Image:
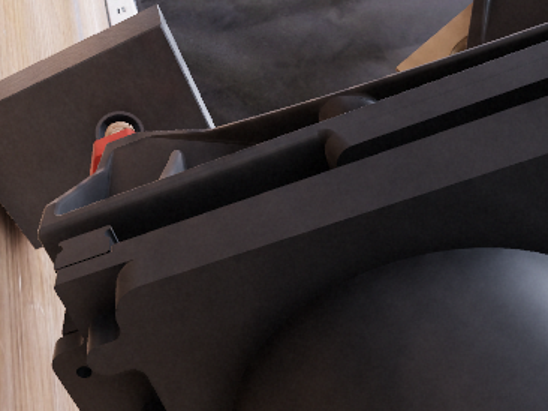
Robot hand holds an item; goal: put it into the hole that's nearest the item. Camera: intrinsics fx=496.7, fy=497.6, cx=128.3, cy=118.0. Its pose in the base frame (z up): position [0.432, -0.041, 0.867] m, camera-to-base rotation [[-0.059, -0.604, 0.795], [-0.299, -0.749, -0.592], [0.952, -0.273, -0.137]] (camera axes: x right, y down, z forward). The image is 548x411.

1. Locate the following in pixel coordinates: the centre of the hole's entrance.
(119, 133)

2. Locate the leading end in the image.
(119, 134)

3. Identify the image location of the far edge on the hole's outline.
(119, 151)

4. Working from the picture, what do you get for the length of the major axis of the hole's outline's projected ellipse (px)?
42

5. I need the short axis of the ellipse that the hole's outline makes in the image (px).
37

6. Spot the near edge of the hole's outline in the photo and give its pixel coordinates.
(120, 114)

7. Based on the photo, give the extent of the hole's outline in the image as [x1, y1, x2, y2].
[98, 114, 140, 151]

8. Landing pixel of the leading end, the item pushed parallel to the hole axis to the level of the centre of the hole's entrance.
(120, 126)

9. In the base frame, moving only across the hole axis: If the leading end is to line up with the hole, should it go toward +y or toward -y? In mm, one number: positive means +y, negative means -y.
-3.0

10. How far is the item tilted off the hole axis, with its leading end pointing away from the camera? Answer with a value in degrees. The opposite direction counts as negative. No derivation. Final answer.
3

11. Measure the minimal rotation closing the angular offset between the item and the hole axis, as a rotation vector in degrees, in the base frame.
[-1, -5, 2]

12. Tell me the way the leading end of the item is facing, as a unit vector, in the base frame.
[0.97, -0.22, -0.09]

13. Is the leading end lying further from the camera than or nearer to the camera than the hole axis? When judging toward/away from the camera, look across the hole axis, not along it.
nearer

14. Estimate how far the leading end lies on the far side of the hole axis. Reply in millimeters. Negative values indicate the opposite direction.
-3.2

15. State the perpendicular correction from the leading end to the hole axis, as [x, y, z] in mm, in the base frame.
[-0.6, -3.0, -1.1]
